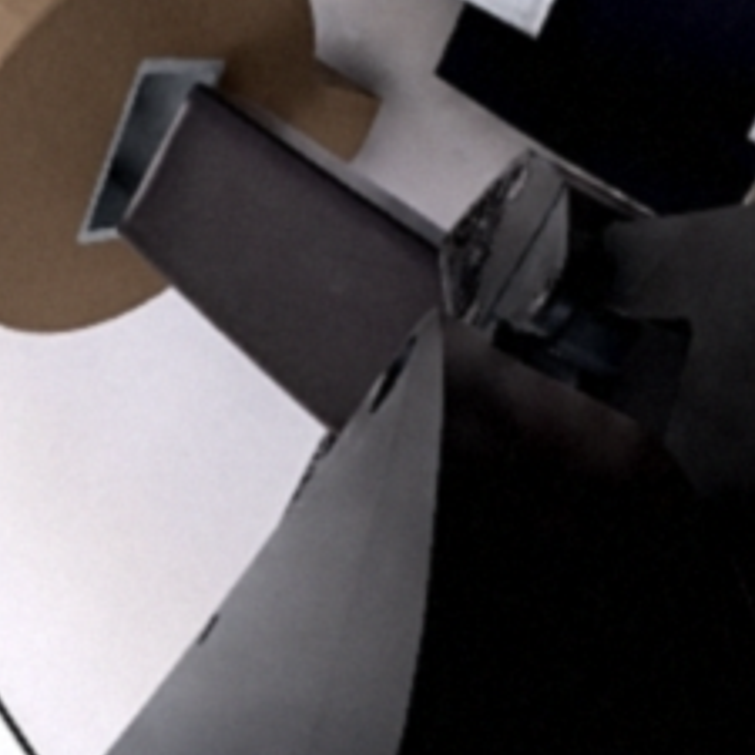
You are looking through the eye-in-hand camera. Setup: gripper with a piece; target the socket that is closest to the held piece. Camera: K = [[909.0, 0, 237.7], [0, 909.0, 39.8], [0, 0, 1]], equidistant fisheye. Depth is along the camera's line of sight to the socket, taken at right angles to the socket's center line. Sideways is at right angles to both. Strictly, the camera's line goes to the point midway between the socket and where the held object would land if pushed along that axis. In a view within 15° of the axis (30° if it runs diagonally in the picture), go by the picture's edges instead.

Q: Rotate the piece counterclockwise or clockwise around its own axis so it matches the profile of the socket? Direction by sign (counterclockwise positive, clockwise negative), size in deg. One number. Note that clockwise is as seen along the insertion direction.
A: +13
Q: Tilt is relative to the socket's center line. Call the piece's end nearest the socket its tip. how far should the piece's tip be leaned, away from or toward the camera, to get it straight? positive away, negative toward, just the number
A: -7°
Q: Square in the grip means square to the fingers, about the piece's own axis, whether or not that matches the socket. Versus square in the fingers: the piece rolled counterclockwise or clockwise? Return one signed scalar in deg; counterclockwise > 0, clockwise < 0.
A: 0
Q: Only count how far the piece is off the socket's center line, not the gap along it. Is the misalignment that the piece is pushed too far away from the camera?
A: Yes
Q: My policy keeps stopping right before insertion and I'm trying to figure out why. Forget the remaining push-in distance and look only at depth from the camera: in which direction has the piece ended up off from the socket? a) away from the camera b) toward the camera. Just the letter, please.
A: a
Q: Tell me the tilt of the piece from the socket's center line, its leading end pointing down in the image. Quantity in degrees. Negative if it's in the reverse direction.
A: 0
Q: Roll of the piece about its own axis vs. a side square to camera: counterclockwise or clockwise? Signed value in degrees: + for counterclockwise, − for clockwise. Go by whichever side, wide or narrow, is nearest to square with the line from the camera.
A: +17
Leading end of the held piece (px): (184, 165)
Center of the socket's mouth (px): (151, 152)
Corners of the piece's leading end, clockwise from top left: (193, 78), (253, 99), (177, 242), (113, 232)
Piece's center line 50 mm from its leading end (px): (328, 280)
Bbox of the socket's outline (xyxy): [85, 72, 216, 232]
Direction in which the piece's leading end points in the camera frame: [-0.62, -0.39, 0.68]
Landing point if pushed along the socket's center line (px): (174, 156)
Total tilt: 7 degrees
